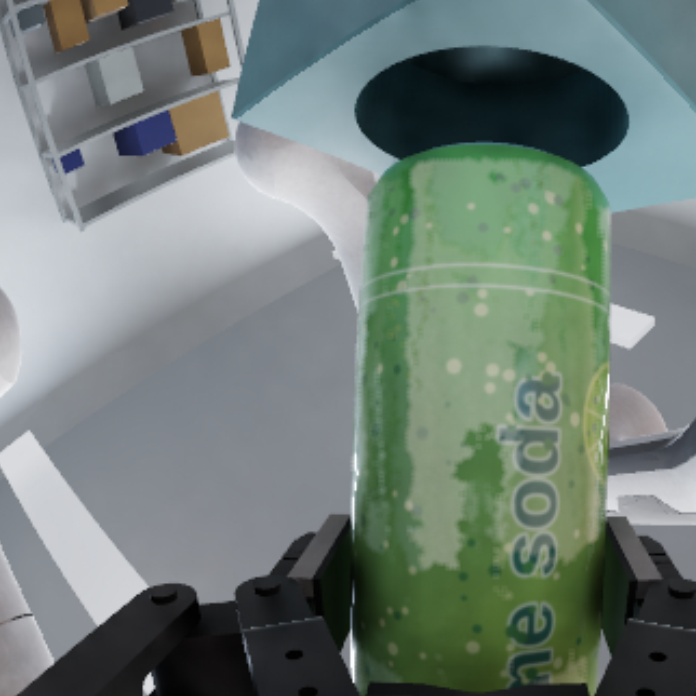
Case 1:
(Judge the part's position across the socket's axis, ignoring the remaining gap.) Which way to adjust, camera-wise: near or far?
Near.
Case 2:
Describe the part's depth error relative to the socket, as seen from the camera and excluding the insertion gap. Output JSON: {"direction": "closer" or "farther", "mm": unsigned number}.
{"direction": "farther", "mm": 11}
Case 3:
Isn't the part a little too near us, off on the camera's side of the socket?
No
